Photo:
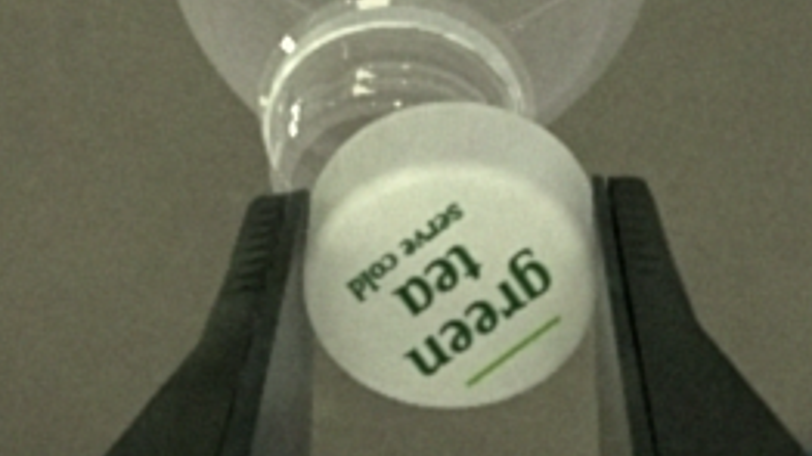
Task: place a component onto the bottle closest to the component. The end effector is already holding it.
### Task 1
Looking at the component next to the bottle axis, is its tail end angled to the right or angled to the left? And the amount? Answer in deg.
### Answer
0°

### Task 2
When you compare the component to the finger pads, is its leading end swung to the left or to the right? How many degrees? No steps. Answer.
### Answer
0°

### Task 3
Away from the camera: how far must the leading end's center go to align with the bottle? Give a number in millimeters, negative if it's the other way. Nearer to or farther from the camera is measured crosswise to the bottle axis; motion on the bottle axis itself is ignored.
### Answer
3.0

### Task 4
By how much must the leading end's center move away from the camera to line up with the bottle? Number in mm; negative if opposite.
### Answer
3.0

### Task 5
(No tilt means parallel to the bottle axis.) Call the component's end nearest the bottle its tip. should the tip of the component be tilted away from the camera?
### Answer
no

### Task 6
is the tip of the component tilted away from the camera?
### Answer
yes

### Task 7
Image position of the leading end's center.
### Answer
[453, 226]

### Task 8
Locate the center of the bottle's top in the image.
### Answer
[389, 196]

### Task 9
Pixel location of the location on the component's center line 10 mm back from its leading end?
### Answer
[452, 280]

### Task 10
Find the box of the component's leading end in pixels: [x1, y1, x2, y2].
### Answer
[308, 100, 597, 344]

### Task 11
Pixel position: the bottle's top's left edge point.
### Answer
[274, 190]

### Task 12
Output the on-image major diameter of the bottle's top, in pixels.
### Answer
225

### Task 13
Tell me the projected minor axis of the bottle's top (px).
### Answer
180

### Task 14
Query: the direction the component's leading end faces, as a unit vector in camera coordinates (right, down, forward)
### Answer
[-0.07, -0.43, 0.90]

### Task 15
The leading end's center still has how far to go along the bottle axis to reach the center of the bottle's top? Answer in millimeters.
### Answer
8.8 mm

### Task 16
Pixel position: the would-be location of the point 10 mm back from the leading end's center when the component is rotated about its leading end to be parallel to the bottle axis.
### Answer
[451, 286]

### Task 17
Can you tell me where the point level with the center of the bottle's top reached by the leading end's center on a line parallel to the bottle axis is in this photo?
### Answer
[455, 177]

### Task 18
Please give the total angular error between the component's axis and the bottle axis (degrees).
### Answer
5
